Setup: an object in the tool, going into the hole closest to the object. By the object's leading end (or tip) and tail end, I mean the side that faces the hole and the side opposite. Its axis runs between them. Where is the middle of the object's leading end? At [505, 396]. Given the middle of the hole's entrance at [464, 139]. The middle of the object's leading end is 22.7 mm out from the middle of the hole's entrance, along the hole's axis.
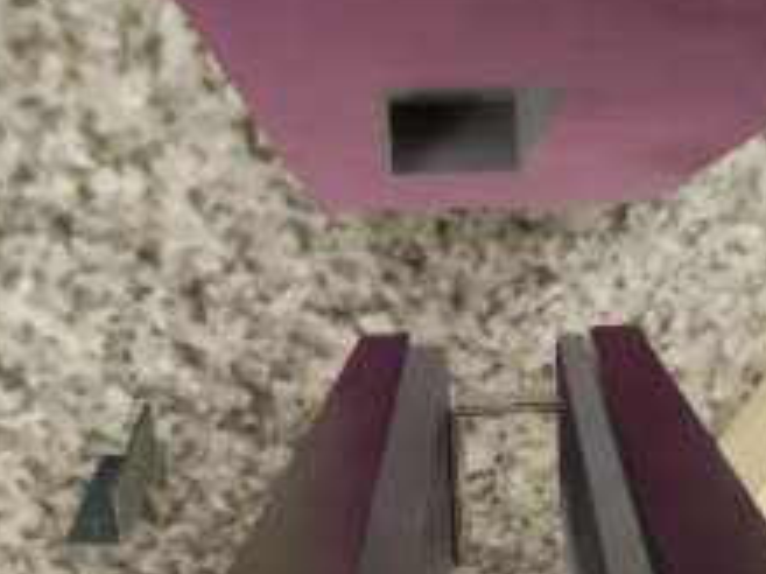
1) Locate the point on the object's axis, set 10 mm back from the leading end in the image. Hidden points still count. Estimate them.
[509, 510]

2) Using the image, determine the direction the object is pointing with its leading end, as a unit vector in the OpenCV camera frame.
[-0.04, -1.00, -0.08]

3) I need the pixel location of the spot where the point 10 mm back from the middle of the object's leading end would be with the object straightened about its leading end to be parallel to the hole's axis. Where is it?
[510, 510]

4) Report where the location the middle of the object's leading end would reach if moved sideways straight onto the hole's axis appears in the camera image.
[476, 396]

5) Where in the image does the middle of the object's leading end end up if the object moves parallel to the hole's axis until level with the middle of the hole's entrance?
[493, 129]

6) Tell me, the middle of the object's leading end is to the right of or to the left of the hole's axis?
Right

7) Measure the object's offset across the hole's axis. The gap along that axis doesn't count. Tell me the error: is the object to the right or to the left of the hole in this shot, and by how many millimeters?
To the right, 2.6 millimeters

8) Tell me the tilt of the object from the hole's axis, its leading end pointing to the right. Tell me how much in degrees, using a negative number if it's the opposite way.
0

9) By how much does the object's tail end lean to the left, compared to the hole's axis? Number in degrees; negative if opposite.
0

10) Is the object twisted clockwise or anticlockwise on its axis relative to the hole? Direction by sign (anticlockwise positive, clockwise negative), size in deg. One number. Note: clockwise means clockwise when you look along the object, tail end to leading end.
4

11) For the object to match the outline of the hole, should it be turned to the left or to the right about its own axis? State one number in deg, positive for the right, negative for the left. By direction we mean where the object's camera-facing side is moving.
4

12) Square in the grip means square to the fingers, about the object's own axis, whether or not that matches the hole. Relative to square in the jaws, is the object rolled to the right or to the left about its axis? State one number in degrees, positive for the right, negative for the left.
1

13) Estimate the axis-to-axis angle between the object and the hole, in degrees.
0
